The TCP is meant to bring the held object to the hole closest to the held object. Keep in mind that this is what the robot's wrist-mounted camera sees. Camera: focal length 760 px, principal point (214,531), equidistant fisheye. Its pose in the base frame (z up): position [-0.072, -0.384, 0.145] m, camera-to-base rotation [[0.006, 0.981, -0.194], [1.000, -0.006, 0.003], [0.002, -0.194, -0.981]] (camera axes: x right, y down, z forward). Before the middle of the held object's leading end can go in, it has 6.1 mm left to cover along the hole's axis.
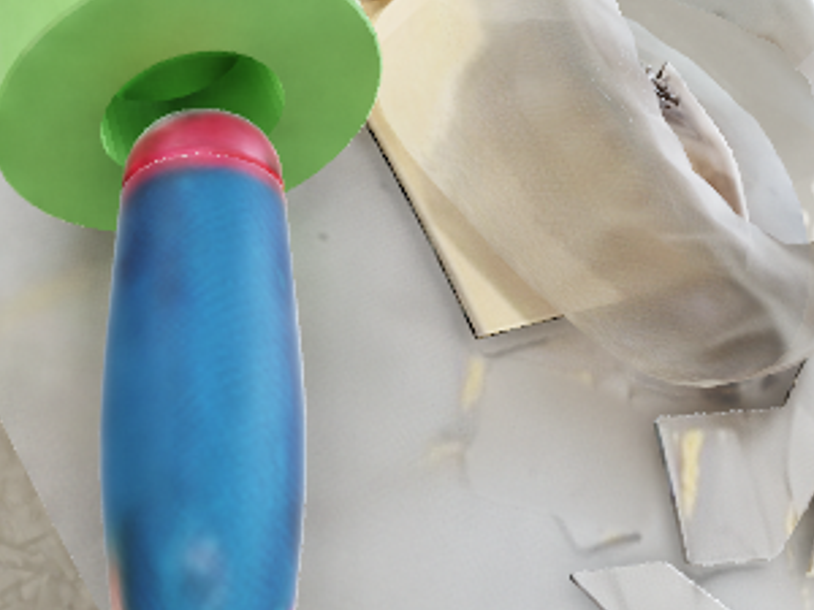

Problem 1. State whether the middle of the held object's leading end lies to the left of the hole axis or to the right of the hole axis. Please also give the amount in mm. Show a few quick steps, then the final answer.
Leading end at (202,143), hole at (193,118)
Gap along the axis ≈ 6.1 mm
Pushed straight in, it lands at (194,118)
Its miss has a component of 0.4 px right
Scale that way ≈ 5.84 px/mm
Offset = 0.4 / 5.84 = 0.1 mm
So: right, 0.1 mm
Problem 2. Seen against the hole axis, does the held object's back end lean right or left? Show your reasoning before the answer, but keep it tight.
Leading end at (202,143)
50 mm back along its center line: (202,424)
If it were straight, that would be at (289,409)
The difference has a component of 87.3 px left
At about 7.03 px/mm, that's 87.3 / 7.03 = 12.4 mm
Its back end leans asin(12.4 / 50) = 14° that way, so its leading end points right
So: left
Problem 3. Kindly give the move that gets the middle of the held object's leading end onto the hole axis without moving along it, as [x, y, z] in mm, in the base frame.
[0.0, 0.0, -0.1]
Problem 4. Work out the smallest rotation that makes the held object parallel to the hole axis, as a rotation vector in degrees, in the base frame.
[1, -3, 14]
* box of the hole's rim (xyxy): [100, 51, 283, 177]
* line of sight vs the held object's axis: 52°
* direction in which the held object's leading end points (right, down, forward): [-0.01, -0.99, 0.15]
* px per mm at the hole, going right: 5.8
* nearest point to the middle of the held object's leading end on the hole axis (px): (202,143)
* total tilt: 14°
